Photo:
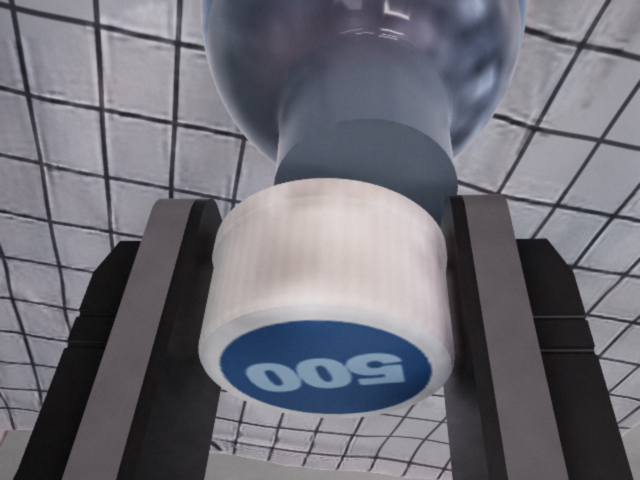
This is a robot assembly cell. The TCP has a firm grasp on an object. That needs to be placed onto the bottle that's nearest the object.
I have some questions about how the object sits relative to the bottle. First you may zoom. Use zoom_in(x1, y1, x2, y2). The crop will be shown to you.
zoom_in(150, 40, 530, 420)
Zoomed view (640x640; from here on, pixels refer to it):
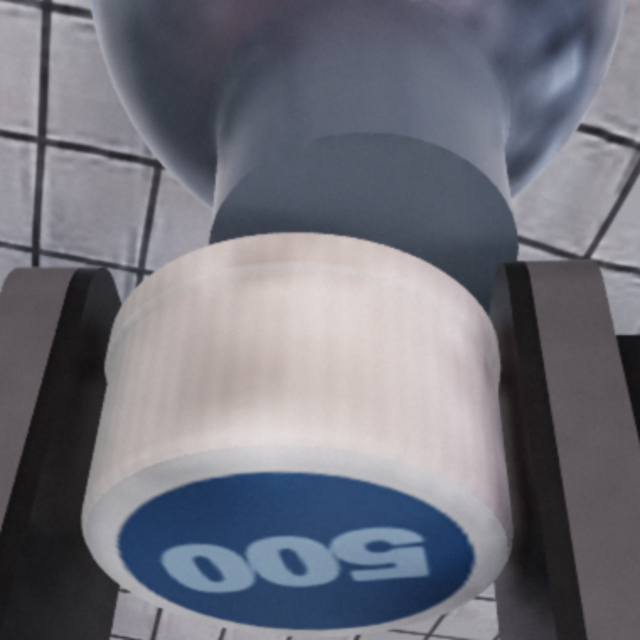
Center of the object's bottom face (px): (303, 366)
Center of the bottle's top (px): (361, 263)
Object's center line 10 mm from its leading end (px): (298, 474)
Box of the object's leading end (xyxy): [111, 230, 499, 465]
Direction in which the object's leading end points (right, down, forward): [0.05, -0.78, 0.62]
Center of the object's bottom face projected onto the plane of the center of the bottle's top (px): (305, 312)
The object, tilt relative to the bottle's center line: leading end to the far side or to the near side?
Near side
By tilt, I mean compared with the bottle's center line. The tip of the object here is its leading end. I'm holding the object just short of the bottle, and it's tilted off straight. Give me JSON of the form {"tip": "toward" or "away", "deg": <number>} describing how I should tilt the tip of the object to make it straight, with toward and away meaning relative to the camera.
{"tip": "away", "deg": 6}
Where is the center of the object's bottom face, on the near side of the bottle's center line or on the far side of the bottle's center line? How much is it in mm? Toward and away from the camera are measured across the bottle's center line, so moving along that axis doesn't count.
5.7 mm to the far side
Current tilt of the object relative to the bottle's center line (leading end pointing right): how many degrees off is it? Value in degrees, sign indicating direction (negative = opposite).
1
